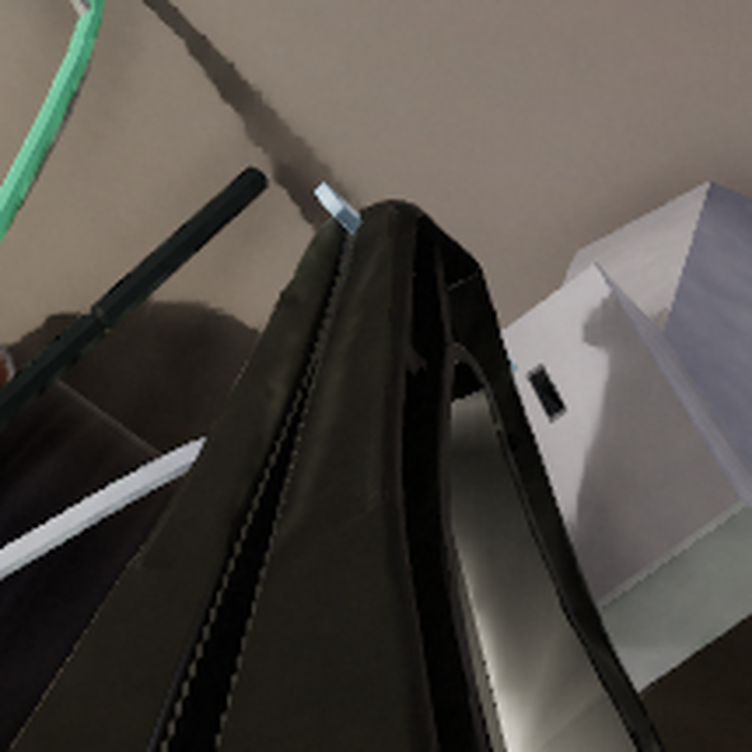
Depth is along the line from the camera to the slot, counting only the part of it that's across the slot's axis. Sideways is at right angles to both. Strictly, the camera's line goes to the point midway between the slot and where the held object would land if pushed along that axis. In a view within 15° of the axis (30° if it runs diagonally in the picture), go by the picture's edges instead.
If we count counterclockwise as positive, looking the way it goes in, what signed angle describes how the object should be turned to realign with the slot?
-11°
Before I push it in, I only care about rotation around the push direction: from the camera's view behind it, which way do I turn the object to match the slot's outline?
Clockwise
